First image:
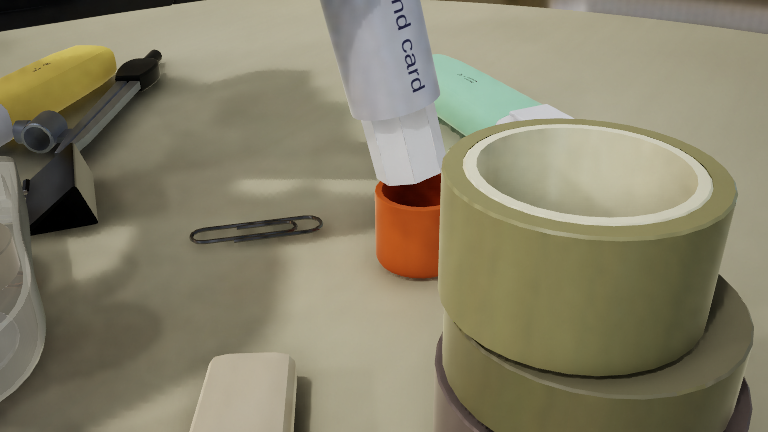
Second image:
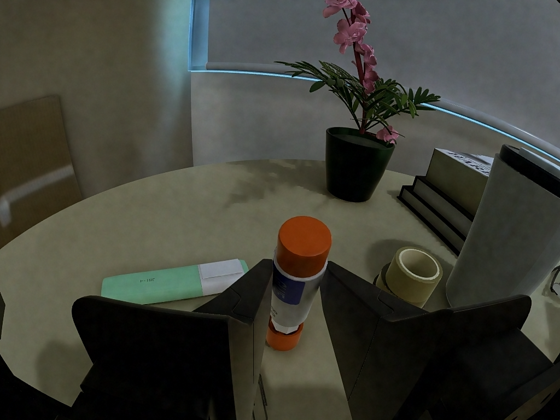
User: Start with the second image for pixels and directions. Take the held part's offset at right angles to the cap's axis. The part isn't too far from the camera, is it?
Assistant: No, it isn't.

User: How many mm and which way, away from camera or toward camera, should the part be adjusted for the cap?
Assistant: 2 mm away from the camera.

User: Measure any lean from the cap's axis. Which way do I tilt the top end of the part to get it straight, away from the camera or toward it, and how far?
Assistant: Away from the camera, 13 degrees
